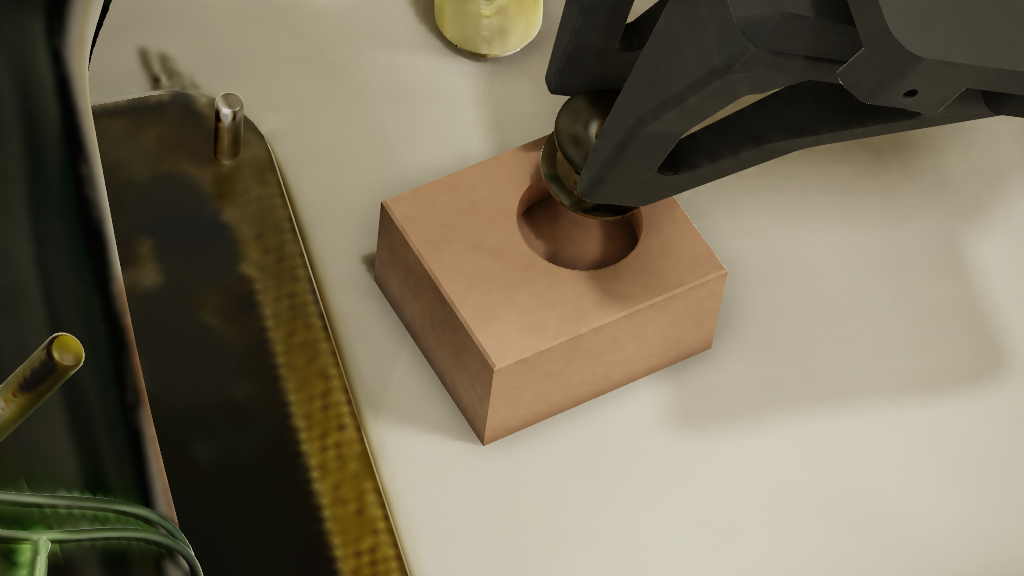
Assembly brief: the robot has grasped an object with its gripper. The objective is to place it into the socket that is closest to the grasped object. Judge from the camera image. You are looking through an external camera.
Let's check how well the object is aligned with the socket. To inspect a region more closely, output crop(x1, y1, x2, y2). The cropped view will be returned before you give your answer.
crop(450, 30, 720, 300)
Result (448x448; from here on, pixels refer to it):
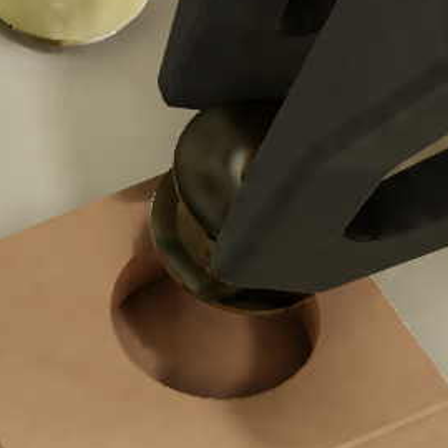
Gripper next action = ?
Swing the object's top 9 degrees left and 5 degrees away from the camera, pivoting on its leading end. Move the object 0.001 m left and 0.004 m toward the camera. Then push it straight in.
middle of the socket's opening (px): (215, 313)
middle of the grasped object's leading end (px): (242, 232)
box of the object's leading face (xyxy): [149, 150, 335, 315]
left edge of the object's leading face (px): (149, 208)
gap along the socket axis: 0.009 m
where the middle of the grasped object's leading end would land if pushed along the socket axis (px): (234, 284)
